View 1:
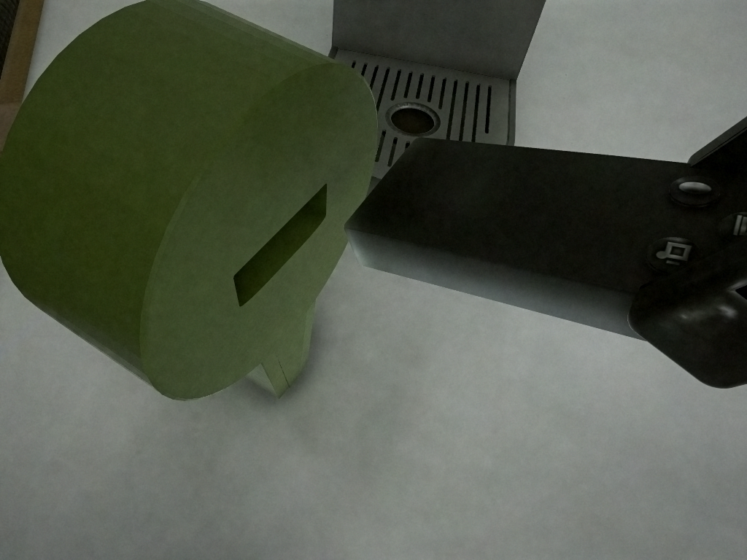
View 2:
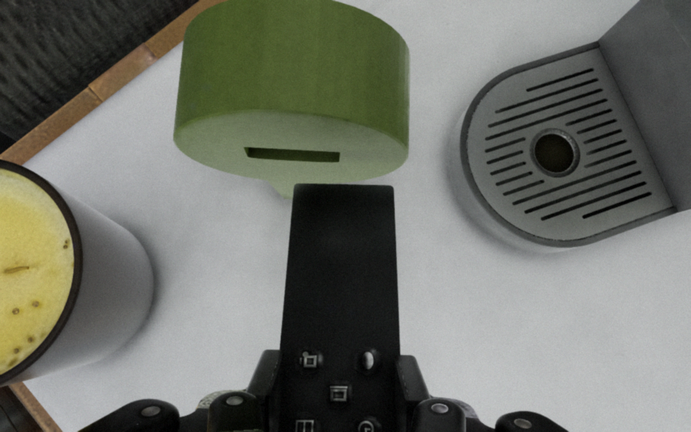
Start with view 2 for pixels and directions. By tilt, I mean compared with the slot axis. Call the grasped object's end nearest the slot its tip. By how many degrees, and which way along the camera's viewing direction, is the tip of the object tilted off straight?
21.3° away from the camera

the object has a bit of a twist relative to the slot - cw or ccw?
ccw

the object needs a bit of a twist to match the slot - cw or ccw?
cw

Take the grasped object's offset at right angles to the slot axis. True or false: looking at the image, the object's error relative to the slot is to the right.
True

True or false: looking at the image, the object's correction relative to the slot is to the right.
False

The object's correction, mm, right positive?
-22 mm

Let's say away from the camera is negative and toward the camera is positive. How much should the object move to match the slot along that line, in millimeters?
-11 mm

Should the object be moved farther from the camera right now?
Yes

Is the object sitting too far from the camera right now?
No
